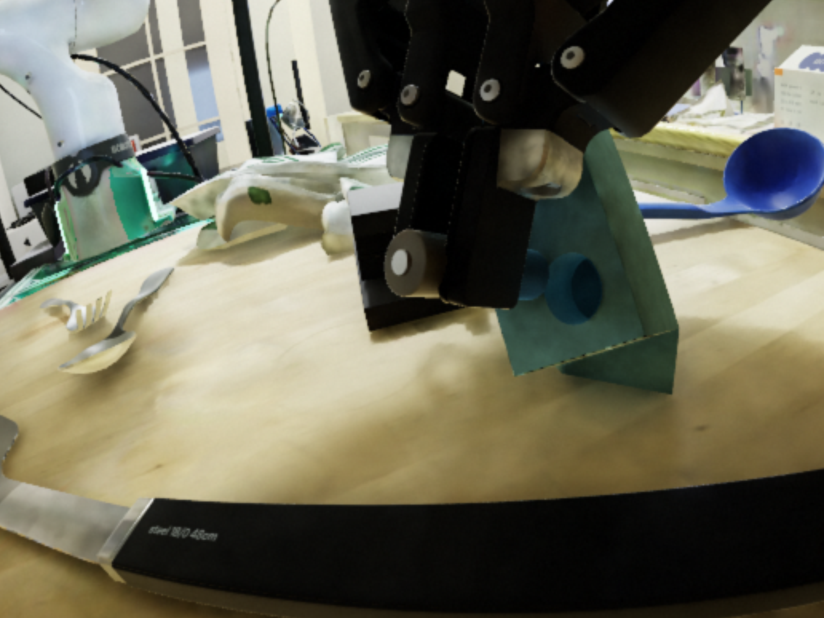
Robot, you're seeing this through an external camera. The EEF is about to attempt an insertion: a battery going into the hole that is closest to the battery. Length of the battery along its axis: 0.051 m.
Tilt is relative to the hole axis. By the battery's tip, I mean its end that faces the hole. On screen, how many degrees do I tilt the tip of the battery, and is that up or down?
6°, up

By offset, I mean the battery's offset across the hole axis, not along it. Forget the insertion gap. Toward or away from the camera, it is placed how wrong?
Too far away from the camera

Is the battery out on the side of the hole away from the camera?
Yes

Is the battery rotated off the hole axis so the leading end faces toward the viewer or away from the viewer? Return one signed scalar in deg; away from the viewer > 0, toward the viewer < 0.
1

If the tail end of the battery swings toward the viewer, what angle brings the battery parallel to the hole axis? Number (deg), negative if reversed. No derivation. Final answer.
-1
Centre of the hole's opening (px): (572, 288)
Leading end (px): (531, 275)
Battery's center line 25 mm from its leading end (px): (475, 265)
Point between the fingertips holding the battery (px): (453, 296)
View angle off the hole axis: 30 deg
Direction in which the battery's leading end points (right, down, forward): [0.61, -0.04, 0.79]

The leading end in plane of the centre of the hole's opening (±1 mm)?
Yes
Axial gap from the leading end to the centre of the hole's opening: 1 mm
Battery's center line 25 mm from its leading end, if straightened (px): (474, 275)
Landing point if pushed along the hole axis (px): (532, 275)
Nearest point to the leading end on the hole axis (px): (571, 288)
